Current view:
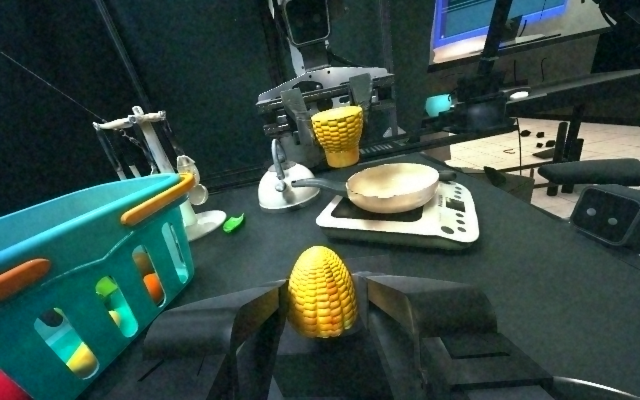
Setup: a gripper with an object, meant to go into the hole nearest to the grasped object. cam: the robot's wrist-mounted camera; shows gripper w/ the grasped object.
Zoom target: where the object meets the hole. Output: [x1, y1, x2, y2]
[210, 180, 430, 400]
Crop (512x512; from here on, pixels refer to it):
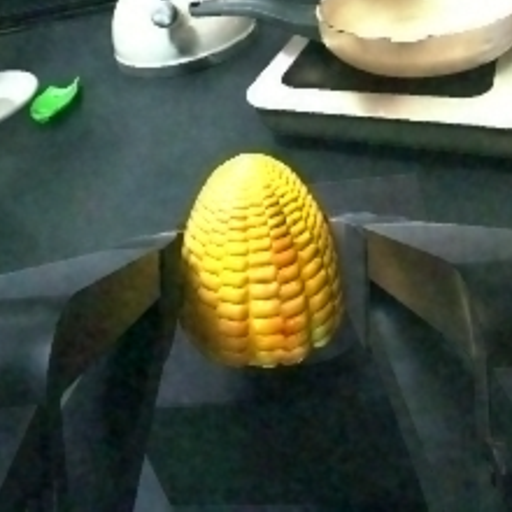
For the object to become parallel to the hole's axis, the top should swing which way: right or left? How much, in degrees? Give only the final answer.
Left, 8°
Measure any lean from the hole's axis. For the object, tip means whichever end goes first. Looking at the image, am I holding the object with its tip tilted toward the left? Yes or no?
Yes
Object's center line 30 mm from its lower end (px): x=251, y=191
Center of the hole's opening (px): x=301, y=295
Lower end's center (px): x=261, y=303
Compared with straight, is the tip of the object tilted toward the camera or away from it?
The tip is tilted 8° toward the camera.
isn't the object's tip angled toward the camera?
yes
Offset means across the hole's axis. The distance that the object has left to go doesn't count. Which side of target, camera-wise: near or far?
Near.
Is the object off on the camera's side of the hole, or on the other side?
the camera's side
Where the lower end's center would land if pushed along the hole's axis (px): x=279, y=368
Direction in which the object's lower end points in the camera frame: [0.08, 0.97, 0.25]
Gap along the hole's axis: 24 mm
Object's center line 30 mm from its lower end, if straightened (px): x=234, y=206
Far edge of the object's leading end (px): x=250, y=253
